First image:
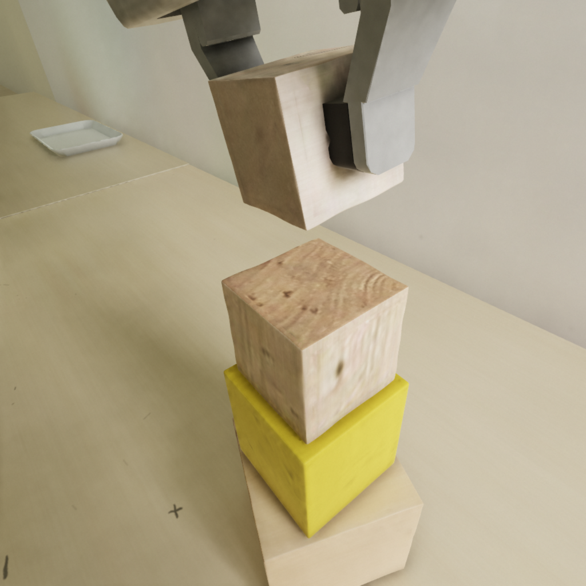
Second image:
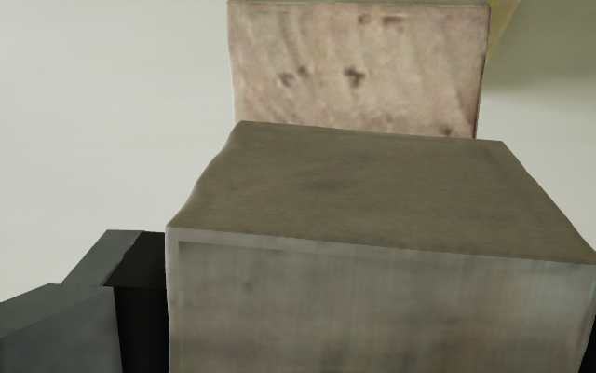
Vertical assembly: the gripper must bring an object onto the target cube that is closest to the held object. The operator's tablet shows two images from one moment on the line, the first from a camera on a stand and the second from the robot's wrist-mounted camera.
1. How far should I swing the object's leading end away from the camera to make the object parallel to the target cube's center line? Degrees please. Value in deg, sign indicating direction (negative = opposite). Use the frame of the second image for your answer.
-7

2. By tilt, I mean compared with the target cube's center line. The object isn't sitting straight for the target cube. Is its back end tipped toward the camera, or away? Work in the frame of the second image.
Toward

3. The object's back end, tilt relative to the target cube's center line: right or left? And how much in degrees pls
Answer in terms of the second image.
6° right

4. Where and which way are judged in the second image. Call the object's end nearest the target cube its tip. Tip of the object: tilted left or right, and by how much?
Left by 6°

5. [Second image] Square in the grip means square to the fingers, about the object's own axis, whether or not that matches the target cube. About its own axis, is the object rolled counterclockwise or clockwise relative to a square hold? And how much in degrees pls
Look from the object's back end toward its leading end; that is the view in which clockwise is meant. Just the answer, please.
3° clockwise

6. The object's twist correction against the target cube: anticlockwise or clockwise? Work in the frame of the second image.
The twist correction is anticlockwise.

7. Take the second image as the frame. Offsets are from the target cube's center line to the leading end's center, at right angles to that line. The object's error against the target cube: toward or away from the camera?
Away

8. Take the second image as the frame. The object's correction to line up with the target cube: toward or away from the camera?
Toward
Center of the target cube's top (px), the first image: [312, 282]
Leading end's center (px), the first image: [319, 193]
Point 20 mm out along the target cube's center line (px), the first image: [311, 234]
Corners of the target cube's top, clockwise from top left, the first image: [219, 280], [319, 236], [410, 285], [302, 351]
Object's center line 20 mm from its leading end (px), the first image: [309, 132]
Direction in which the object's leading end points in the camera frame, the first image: [0.20, 0.80, 0.56]
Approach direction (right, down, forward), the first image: [0.05, 0.80, 0.60]
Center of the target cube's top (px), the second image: [350, 130]
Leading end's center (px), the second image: [356, 248]
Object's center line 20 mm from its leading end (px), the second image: [358, 315]
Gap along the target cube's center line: 31 mm
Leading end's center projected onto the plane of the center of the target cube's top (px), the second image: [374, 170]
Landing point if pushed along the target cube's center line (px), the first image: [320, 268]

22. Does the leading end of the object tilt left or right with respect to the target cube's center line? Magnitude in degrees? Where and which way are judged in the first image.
9° right
